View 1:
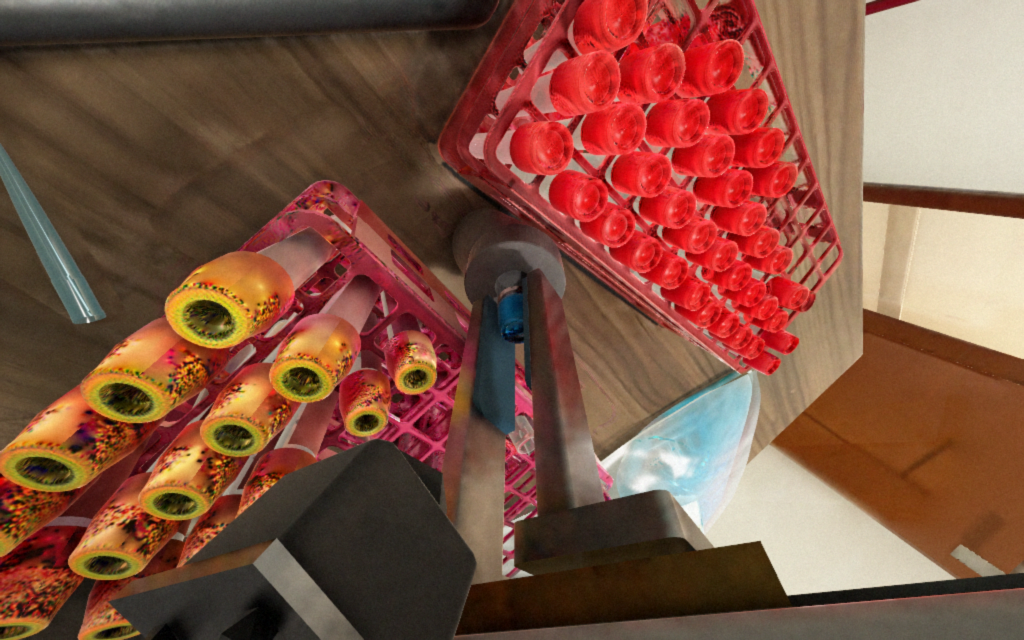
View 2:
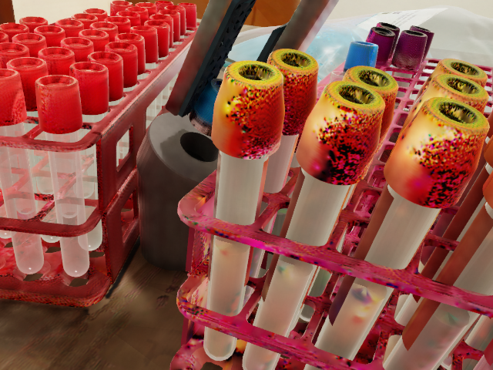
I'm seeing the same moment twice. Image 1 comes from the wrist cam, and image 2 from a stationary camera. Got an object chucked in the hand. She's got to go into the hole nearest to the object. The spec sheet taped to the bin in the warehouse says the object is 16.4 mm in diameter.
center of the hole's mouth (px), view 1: (514, 287)
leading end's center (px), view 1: (516, 300)
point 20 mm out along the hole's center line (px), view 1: (515, 315)
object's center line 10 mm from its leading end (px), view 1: (517, 316)
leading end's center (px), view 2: (206, 124)
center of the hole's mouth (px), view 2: (199, 146)
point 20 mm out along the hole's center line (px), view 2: (219, 111)
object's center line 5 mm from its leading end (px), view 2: (212, 115)
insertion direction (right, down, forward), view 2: [-0.45, 0.67, 0.60]
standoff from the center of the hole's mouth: 12.1 mm
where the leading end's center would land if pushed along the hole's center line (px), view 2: (195, 145)
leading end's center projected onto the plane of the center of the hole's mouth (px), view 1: (516, 283)
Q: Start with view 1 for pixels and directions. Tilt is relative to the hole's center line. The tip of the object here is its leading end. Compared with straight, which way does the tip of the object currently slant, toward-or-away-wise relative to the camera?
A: Toward the camera
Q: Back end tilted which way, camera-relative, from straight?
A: Away from the camera.
